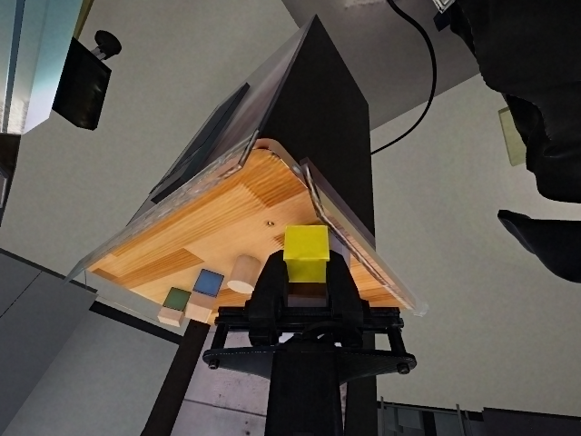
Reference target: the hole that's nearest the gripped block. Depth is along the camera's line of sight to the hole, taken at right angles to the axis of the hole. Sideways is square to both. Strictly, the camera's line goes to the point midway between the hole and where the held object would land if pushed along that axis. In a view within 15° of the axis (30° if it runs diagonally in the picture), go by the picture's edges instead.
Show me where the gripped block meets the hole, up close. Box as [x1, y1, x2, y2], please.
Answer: [280, 240, 380, 340]
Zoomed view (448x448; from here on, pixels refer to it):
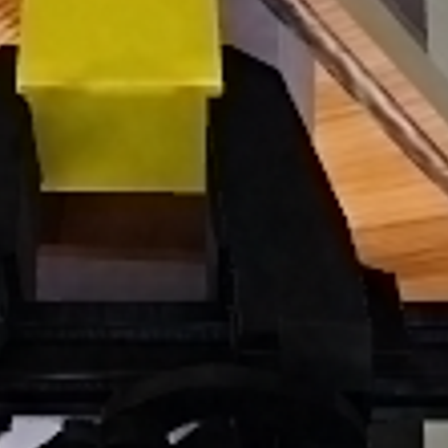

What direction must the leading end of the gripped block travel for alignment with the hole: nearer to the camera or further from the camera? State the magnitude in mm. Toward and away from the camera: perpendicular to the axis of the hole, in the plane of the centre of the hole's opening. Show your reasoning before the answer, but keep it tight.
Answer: Leading end at (123, 116), hole at (128, 152)
Gap along the axis ≈ 4.8 mm
Pushed straight in, it lands at (130, 131)
Its miss has a component of 18.1 px further from the camera
Scale that way ≈ 5.09 px/mm
Offset = 18.1 / 5.09 = 3.6 mm
Answer: 3.6 mm nearer

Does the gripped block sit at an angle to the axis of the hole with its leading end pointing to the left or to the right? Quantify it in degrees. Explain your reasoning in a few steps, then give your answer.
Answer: Leading end at (123, 116)
20 mm back along its center line: (118, 40)
If it were straight, that would be at (89, 47)
The difference has a component of 29.4 px to the right
At about 6.5 px/mm, that's 29.4 / 6.5 = 4.5 mm
Its back end leans asin(4.5 / 20) = 13° that way, so its leading end points to the left
Answer: 13° left

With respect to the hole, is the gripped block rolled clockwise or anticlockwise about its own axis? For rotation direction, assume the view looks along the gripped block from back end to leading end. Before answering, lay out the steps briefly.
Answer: Across its leading end, its midline runs from (35, 116) to (211, 115)
Matched to the hole, that would run from (37, 106) to (211, 126)
So it's rolled about 8° anticlockwise
Answer: anticlockwise

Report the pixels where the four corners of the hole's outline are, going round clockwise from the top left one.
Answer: (53, 69), (232, 65), (216, 251), (18, 244)

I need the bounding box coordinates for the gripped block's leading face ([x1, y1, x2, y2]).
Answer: [30, 43, 216, 196]

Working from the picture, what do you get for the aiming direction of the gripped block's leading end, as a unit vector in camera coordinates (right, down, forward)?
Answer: [0.08, 0.71, 0.70]

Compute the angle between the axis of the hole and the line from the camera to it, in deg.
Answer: 34

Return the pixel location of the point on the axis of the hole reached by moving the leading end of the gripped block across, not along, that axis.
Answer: (120, 137)
